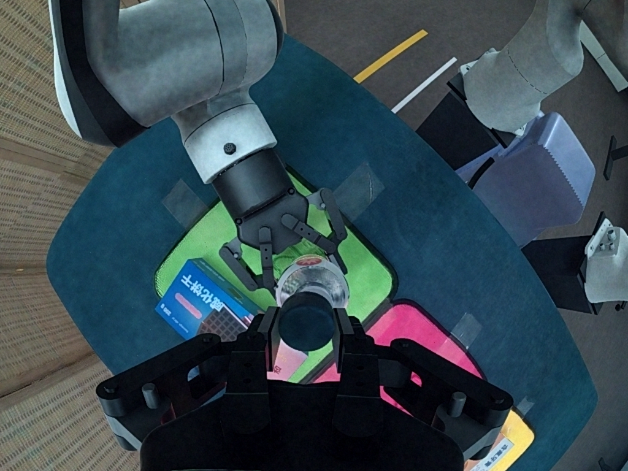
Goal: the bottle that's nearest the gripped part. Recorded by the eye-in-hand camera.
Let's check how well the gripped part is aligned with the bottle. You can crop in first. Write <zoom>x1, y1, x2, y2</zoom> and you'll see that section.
<zoom>250, 260, 350, 360</zoom>
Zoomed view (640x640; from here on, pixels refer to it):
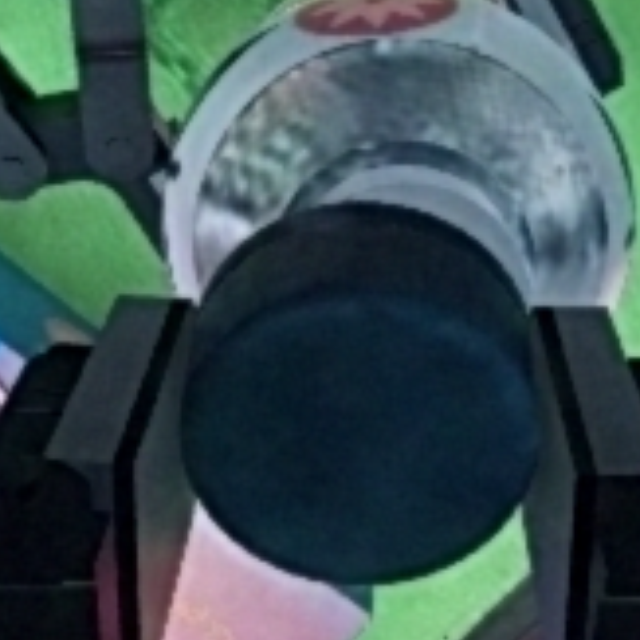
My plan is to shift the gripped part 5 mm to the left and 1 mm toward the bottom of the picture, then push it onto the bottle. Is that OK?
No. That move goes the wrong way. Tilt the gripped part's rear end 17.5 degrees toward the top of the picture, pivoting on its leading end. Shift the gripped part 5 mm to the right and 1 mm toward the bottom of the picture. Then slide it straight on.
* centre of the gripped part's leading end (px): [362, 350]
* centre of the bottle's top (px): [406, 306]
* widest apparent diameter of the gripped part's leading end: 341 px
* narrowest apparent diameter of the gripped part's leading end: 290 px
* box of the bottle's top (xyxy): [281, 182, 531, 426]
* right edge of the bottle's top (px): [532, 305]
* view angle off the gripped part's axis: 30.3 degrees
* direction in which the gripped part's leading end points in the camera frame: [-0.01, -0.24, 0.97]
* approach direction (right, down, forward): [-0.02, 0.07, 1.00]
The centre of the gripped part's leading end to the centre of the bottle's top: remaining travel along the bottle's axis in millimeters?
Can't tell exactly from nearly end-on: probably 17 to 37 mm. A side view would settle it.
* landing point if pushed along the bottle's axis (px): [363, 300]
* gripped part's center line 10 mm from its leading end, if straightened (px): [361, 375]
